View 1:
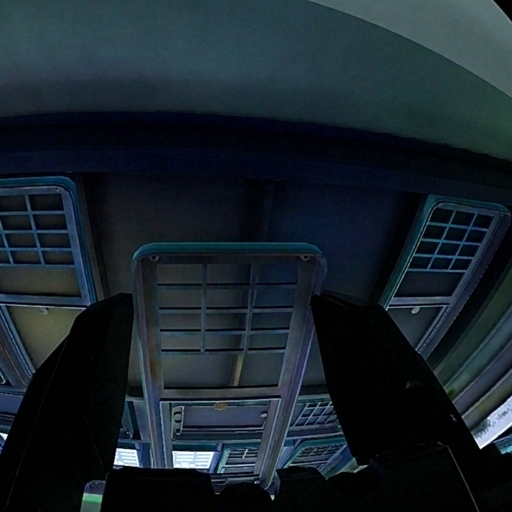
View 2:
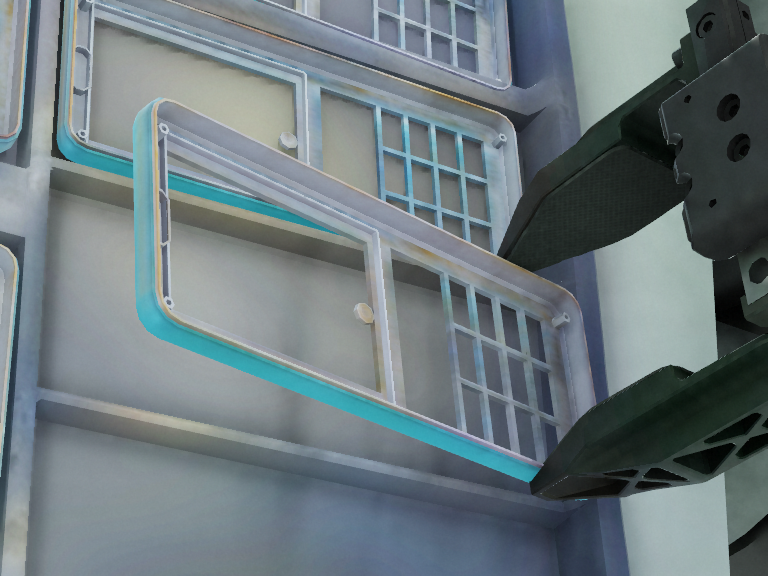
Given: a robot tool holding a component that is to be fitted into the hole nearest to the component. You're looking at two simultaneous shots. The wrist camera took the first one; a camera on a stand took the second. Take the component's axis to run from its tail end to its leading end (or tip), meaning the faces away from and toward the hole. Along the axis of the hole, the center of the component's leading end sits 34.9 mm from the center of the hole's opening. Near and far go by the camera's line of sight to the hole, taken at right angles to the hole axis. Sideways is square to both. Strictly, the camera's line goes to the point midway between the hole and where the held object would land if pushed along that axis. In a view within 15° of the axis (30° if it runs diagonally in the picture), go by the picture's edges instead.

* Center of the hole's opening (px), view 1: (176, 318)
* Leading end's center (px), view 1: (220, 399)
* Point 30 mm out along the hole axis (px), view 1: (175, 378)
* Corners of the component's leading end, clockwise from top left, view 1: (133, 241), (321, 241), (266, 477), (159, 480)
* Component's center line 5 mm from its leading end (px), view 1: (221, 408)
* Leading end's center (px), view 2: (369, 319)
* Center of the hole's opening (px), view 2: (320, 339)
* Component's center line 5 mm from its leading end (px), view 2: (385, 308)
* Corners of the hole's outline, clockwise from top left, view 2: (44, 161), (551, 300), (579, 506), (37, 386)
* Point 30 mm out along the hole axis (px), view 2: (384, 274)
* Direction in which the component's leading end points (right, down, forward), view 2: [-0.68, 0.45, 0.58]
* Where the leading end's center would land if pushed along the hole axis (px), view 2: (294, 394)
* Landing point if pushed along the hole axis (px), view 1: (215, 330)

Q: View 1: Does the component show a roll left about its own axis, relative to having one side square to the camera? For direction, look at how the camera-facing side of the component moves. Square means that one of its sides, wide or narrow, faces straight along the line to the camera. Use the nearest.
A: No

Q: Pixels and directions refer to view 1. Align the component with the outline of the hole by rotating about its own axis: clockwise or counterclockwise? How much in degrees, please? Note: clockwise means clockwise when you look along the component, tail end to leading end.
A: Clockwise, 1 degree

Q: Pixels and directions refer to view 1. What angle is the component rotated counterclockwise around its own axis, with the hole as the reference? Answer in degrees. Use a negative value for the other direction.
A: 1

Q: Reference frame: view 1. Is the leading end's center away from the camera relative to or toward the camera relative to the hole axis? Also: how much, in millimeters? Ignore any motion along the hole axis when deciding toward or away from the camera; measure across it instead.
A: Away, 8.6 mm

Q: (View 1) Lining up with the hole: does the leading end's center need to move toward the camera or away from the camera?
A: Toward

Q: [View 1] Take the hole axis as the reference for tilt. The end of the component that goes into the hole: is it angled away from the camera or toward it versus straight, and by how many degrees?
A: Away from the camera, 13°

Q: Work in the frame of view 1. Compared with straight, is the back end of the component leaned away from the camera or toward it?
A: Toward the camera

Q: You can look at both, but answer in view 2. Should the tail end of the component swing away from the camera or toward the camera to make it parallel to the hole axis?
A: Toward

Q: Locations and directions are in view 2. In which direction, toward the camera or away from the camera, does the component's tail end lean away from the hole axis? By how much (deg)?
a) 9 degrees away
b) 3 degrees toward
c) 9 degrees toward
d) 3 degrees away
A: a

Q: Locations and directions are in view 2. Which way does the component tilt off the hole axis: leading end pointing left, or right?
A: Left
